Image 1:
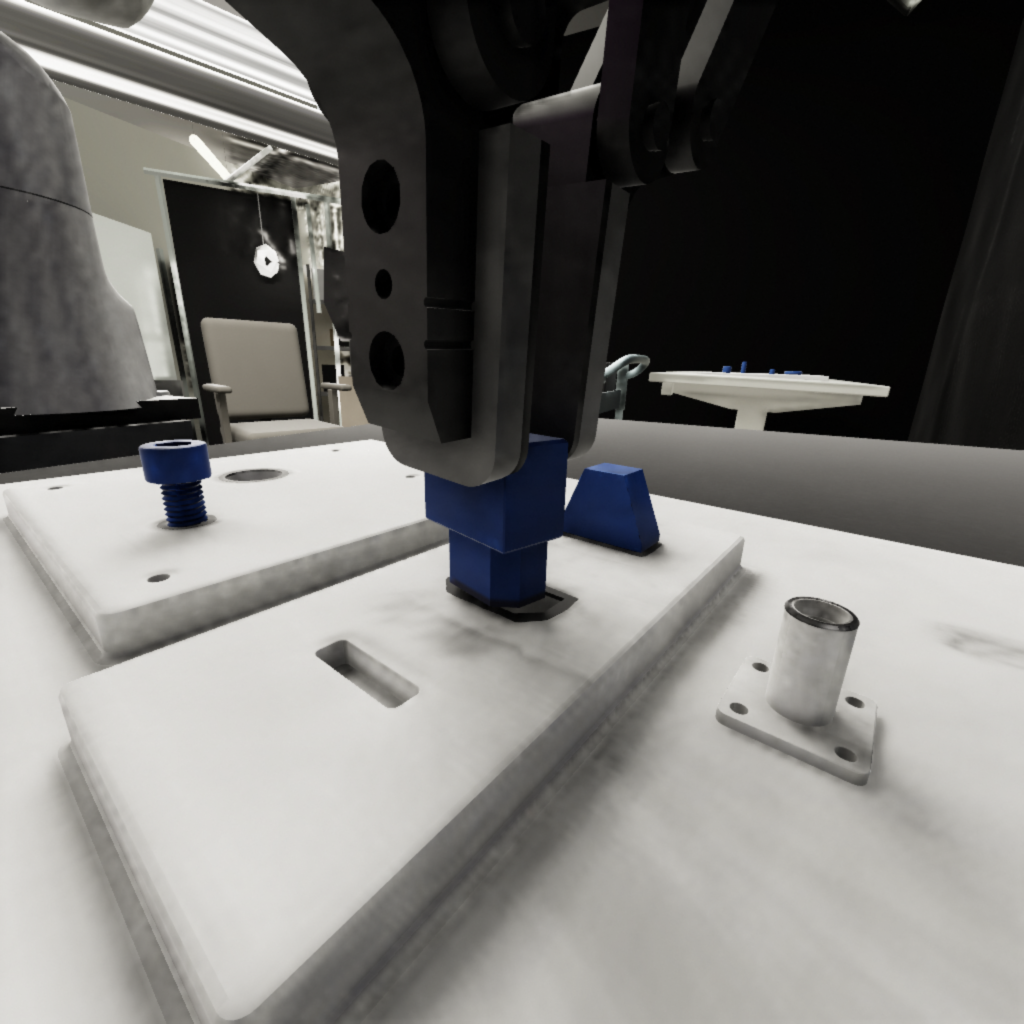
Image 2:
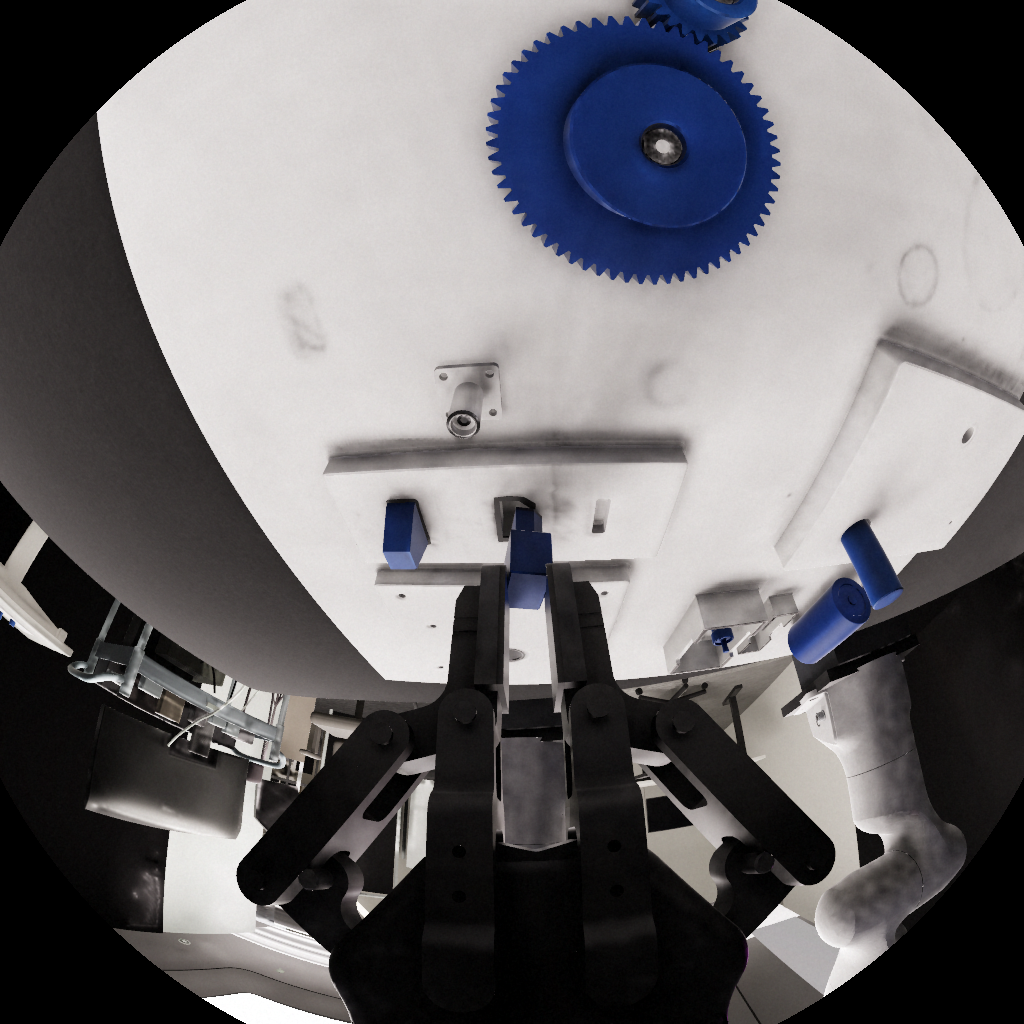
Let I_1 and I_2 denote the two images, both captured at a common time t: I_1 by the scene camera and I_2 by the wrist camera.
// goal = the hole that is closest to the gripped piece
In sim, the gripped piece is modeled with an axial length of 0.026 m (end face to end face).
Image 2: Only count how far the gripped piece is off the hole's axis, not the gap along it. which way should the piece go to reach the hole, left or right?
left
